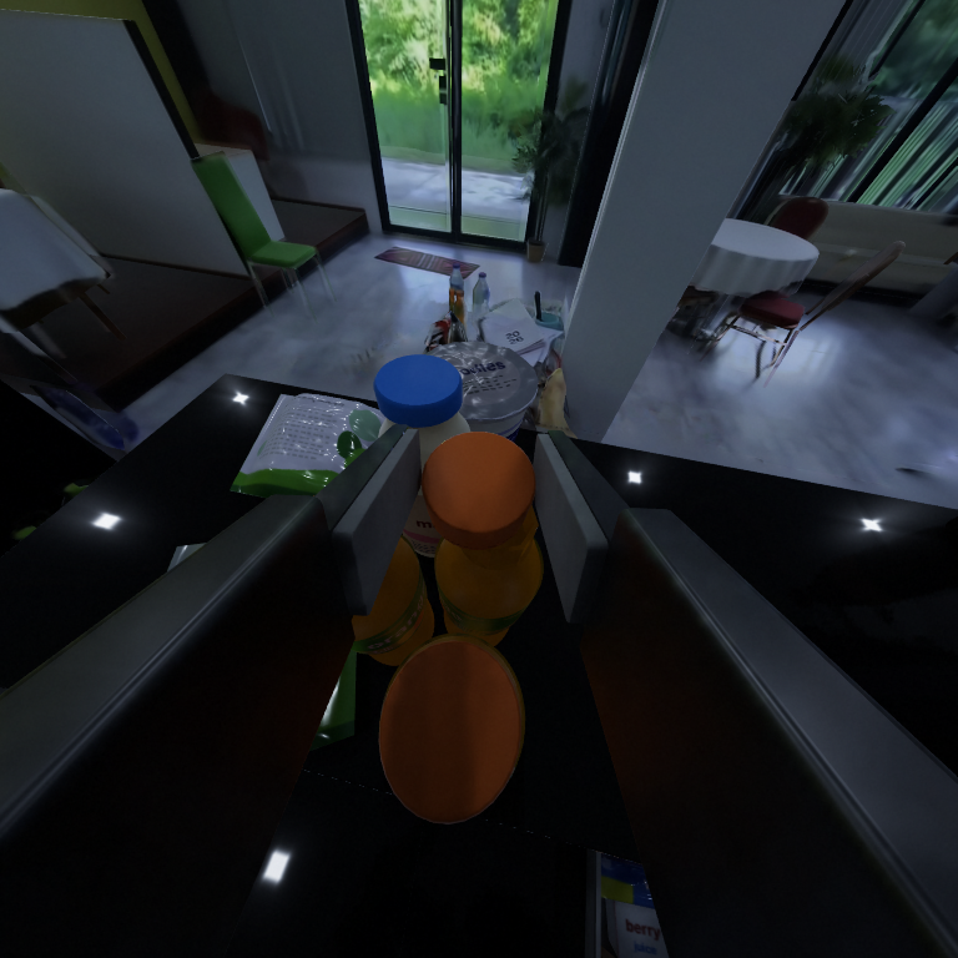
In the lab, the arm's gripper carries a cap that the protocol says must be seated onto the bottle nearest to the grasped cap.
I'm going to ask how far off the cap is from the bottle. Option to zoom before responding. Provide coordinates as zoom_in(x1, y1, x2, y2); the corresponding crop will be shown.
zoom_in(410, 410, 640, 640)
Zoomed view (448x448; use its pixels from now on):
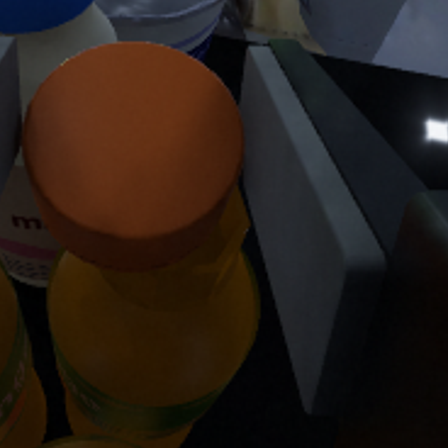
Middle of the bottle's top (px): [172, 207]
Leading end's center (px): [130, 177]
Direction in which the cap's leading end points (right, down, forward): [-0.03, 0.44, 0.90]
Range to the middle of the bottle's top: 10.2 cm
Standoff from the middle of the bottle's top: 5.1 mm
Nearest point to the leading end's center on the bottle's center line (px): [175, 192]
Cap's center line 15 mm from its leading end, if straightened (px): [136, 123]
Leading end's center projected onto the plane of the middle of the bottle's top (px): [129, 192]
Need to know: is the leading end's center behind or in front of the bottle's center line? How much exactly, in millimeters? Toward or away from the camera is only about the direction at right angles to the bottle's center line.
Behind, 1.4 mm
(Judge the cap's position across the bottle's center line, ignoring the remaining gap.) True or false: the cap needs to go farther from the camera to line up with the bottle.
False
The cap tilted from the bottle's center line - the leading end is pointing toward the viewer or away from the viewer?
Away
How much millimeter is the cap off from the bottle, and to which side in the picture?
7.8 mm to the left
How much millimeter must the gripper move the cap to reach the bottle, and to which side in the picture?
7.8 mm to the right
